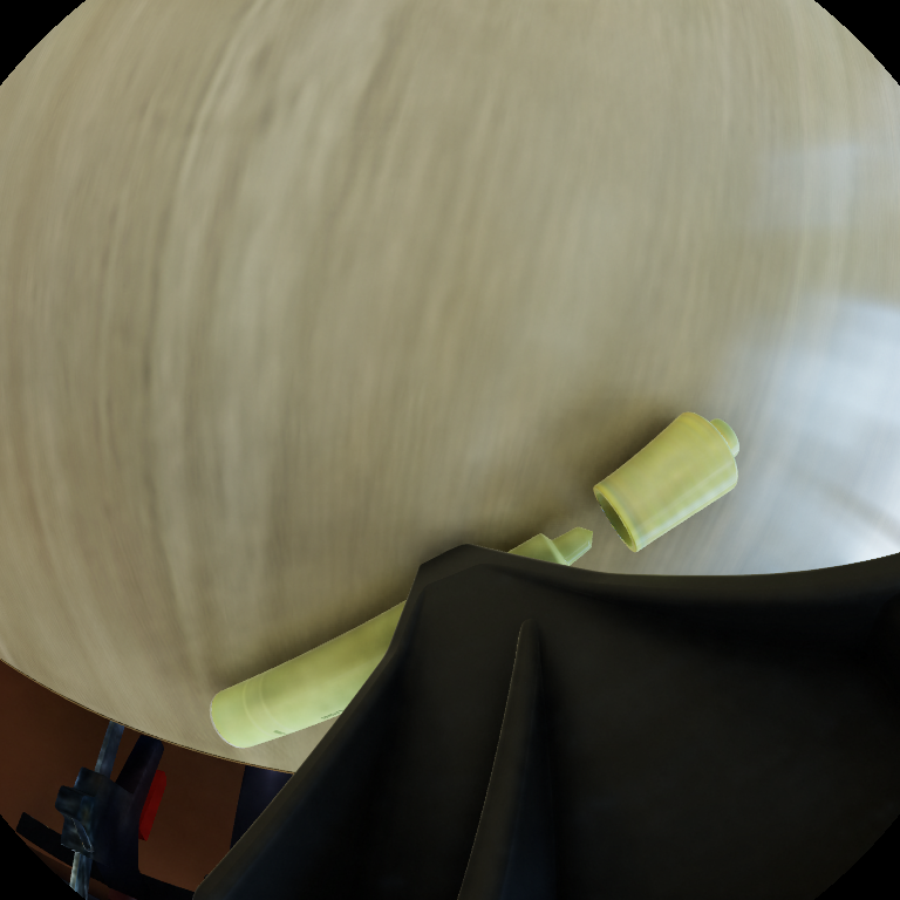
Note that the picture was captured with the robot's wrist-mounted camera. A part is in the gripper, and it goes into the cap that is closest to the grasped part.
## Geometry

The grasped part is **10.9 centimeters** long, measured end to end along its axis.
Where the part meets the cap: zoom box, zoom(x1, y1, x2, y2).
zoom(530, 450, 650, 570)
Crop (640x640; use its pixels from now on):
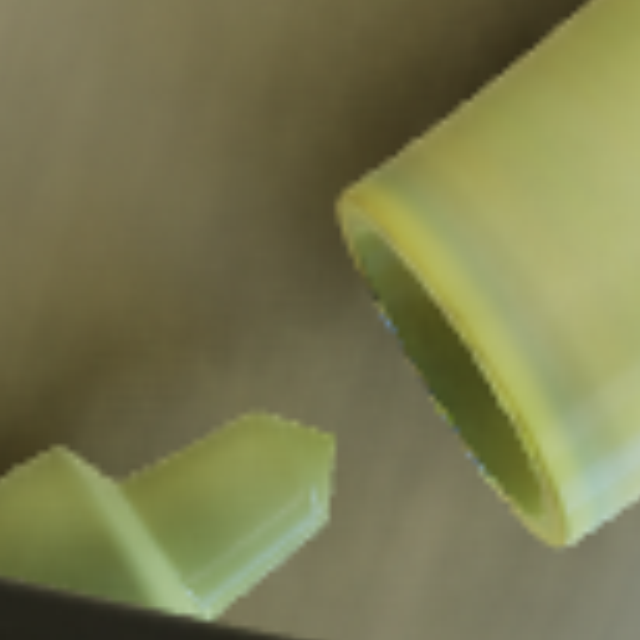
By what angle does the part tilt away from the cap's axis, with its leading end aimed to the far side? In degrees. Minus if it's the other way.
1
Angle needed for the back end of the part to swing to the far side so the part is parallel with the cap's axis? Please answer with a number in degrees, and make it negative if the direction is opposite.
1
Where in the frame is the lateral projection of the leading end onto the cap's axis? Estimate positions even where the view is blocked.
[348, 442]
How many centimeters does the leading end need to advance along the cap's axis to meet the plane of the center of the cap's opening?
0.45 cm
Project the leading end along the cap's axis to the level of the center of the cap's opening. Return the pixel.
[431, 370]
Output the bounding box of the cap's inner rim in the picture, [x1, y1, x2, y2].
[356, 227, 544, 516]
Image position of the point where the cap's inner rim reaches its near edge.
[473, 357]
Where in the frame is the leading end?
[333, 436]
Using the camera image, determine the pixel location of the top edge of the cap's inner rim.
[357, 229]
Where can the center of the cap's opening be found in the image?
[449, 373]
